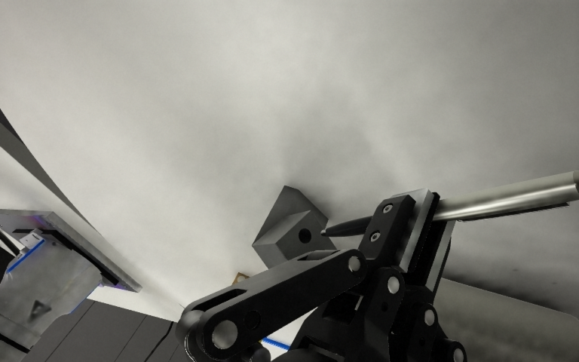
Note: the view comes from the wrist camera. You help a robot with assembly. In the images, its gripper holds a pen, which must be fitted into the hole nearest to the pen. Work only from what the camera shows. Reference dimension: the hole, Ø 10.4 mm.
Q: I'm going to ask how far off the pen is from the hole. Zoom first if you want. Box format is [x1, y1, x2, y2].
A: [250, 180, 350, 280]
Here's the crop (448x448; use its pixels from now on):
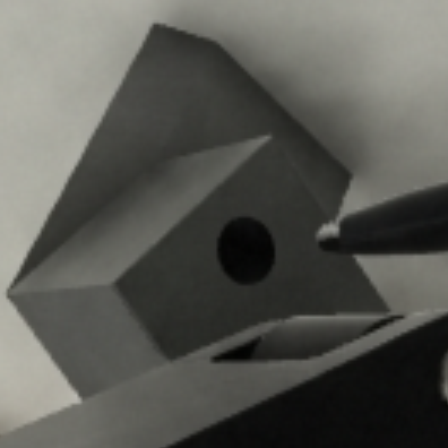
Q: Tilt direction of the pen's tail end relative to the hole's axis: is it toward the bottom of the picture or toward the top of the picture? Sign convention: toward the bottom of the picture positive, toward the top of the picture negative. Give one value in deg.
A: -2
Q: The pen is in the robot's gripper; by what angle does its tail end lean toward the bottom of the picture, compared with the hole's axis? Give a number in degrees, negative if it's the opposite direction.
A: -2
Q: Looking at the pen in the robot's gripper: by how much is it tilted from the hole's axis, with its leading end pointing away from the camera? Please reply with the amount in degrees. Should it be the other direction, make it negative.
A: -3
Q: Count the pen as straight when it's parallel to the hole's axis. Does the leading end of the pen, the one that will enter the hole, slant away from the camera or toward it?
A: toward
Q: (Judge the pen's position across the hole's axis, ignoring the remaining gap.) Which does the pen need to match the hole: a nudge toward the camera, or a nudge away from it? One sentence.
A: It needs a nudge away from the camera.
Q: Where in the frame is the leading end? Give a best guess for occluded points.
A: (324, 239)
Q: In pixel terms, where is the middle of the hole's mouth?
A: (246, 250)
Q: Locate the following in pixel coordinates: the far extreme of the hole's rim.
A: (274, 247)
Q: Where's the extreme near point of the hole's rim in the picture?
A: (217, 254)
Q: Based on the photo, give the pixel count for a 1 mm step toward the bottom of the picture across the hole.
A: 6.6
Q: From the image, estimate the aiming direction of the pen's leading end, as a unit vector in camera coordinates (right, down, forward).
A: [-0.53, 0.25, 0.81]
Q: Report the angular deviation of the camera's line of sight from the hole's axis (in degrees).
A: 33
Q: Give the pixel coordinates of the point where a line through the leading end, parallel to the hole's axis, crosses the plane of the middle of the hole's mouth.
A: (236, 250)
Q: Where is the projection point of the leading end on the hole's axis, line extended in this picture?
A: (335, 239)
